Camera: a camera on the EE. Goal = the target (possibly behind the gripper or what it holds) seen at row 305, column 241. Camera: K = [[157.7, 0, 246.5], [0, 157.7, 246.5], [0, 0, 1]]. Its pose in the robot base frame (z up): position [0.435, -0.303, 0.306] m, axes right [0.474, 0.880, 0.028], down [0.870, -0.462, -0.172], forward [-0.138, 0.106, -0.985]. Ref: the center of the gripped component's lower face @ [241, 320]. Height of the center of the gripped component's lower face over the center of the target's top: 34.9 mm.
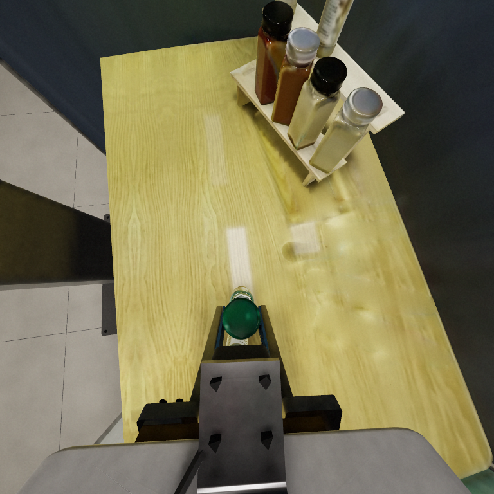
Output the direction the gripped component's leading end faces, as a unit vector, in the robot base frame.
[0.34, -0.19, -0.92]

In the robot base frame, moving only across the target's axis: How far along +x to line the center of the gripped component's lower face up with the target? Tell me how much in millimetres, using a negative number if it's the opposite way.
-7.3

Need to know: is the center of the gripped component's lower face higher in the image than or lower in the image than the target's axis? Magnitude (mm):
8.4 mm lower

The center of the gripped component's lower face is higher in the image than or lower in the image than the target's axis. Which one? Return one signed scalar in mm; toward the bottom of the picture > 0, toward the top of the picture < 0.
8.4

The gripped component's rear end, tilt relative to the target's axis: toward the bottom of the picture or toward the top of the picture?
Up

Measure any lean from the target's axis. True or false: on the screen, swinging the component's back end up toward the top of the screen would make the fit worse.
True

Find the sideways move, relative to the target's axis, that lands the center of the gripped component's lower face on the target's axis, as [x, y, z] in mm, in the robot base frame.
[-7.3, 4.1, 0.0]
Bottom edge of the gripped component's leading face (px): [241, 340]
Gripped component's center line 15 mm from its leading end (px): [241, 318]
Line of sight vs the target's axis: 10 degrees
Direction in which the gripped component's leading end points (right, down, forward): [-0.03, 0.54, 0.84]
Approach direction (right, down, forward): [-0.03, 0.17, 0.98]
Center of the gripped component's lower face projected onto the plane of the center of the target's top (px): [241, 312]
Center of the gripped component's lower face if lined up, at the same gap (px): [241, 312]
